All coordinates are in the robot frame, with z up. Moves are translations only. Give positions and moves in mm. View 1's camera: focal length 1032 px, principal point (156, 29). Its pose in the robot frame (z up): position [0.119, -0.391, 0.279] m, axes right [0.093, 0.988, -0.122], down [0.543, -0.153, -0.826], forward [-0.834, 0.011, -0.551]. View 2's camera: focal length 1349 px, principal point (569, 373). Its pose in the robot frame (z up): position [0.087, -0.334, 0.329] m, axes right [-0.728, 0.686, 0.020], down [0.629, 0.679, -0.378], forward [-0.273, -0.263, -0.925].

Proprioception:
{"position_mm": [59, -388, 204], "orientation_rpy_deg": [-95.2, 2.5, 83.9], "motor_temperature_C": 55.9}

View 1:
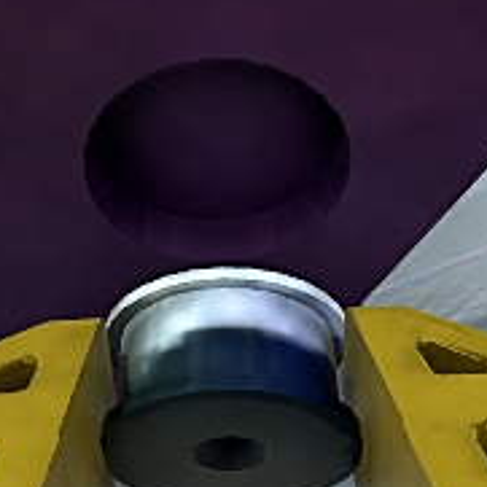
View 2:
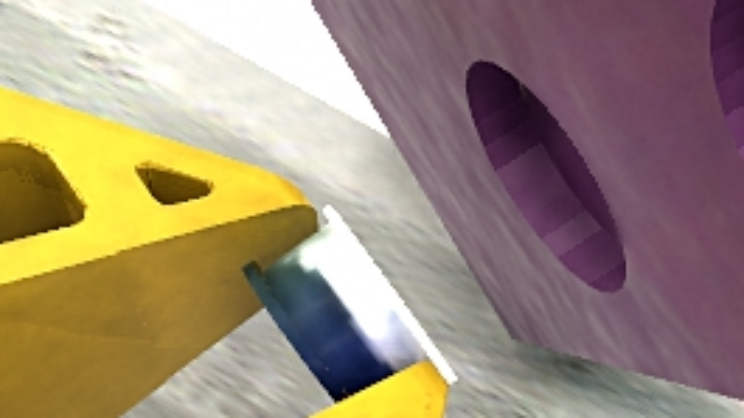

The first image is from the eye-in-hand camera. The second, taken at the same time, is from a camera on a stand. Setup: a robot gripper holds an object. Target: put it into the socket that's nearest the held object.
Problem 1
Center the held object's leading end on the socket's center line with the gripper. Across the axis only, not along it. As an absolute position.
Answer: [59, -388, 207]
